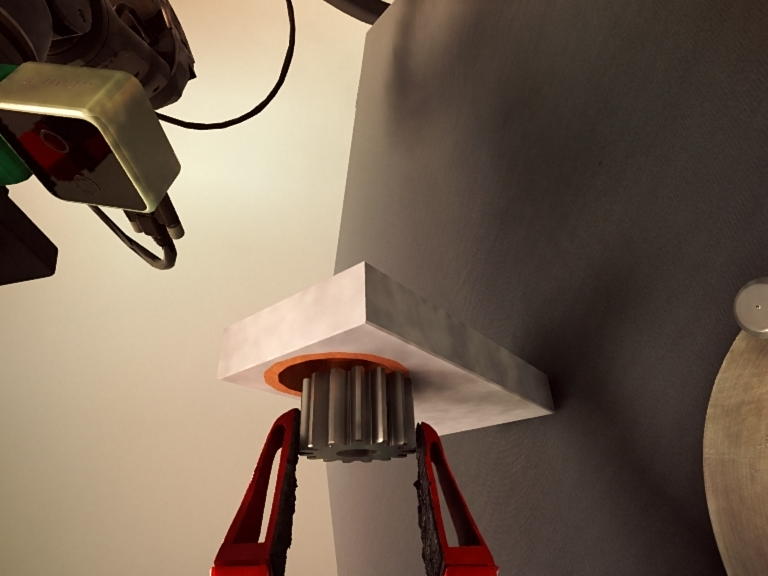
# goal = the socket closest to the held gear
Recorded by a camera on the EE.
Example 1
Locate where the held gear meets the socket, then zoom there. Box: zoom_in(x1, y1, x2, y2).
zoom_in(250, 266, 560, 576)
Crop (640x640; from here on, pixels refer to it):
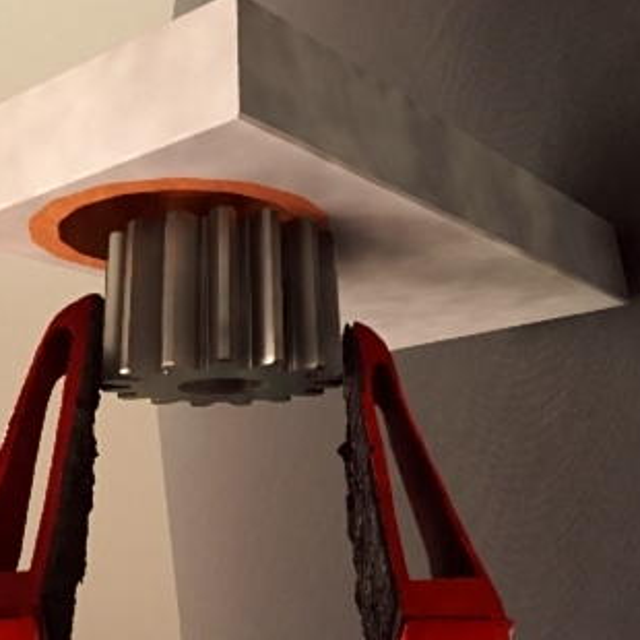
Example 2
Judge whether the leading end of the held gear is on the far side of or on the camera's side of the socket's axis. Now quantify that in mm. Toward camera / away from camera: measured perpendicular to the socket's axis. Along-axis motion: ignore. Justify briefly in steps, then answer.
Leading end at x=222, y=244, socket at x=181, y=233
Gap along the axis ≈ 0.2 mm
Pushed straight in, it lands at x=222, y=243
Its miss has a component of 10.2 px away from the camera
Scale that way ≈ 1.73 px/mm
Offset = 10.2 / 1.73 = 5.9 mm
=> 5.9 mm to the far side
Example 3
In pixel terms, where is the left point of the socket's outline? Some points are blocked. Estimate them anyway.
x=57, y=235
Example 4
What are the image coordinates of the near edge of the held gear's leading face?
x=224, y=204
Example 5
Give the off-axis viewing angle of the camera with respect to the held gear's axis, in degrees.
72
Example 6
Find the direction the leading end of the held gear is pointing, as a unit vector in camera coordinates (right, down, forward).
[-0.03, -0.87, 0.50]
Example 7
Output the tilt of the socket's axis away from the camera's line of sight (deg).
72
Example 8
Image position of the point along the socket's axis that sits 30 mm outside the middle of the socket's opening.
x=179, y=410
